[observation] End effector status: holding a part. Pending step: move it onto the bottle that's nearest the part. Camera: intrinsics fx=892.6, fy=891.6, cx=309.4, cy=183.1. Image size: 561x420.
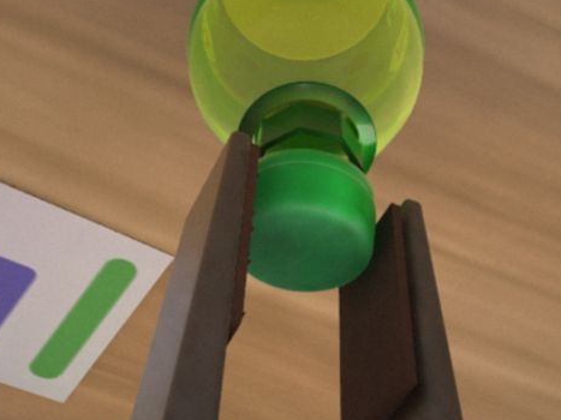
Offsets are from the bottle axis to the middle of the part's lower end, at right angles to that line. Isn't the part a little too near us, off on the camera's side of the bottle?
No
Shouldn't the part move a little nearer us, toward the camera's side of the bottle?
Yes
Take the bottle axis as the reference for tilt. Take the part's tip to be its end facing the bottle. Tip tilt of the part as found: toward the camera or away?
As found, the tip is tilted 14° toward the camera.
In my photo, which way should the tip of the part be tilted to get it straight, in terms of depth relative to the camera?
Away from the camera
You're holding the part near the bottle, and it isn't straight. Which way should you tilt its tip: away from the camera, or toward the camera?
away
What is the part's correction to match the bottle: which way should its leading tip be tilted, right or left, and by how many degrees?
Left, 4 degrees
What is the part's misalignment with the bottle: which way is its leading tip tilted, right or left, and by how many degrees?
Right, 4 degrees
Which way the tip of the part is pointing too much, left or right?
It points too much to the right.
